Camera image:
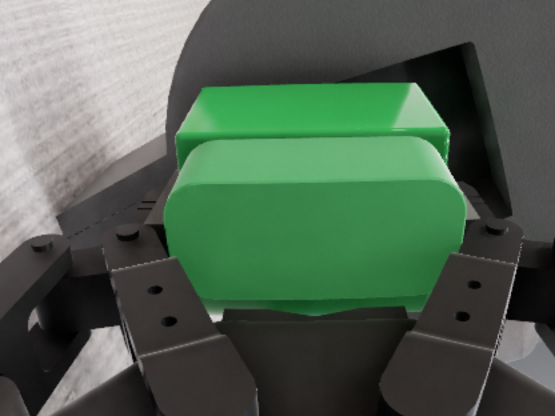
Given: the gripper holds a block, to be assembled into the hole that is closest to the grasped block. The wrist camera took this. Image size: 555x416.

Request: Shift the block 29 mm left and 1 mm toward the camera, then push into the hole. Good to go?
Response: Not yet. That move goes the wrong way. Swing the block's back end 6.1° left, pivoting on its leading end. Turn it 18.6° counterclockwise, as seen from its back end. Shift the block 29 mm right and 1 mm toward the camera. Then guide it straight in.

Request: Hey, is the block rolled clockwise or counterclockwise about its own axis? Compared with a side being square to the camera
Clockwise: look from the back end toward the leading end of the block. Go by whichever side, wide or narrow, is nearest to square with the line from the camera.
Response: Clockwise
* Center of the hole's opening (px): (403, 161)
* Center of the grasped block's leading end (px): (311, 183)
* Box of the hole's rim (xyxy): [279, 40, 513, 263]
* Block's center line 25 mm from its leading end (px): (313, 225)
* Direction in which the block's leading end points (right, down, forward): [0.01, -0.37, 0.93]
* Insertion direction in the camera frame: [0.12, -0.34, 0.93]
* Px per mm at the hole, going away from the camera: 2.8
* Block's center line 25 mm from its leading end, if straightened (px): (303, 222)
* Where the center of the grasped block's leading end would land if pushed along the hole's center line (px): (315, 164)
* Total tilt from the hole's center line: 6.3°
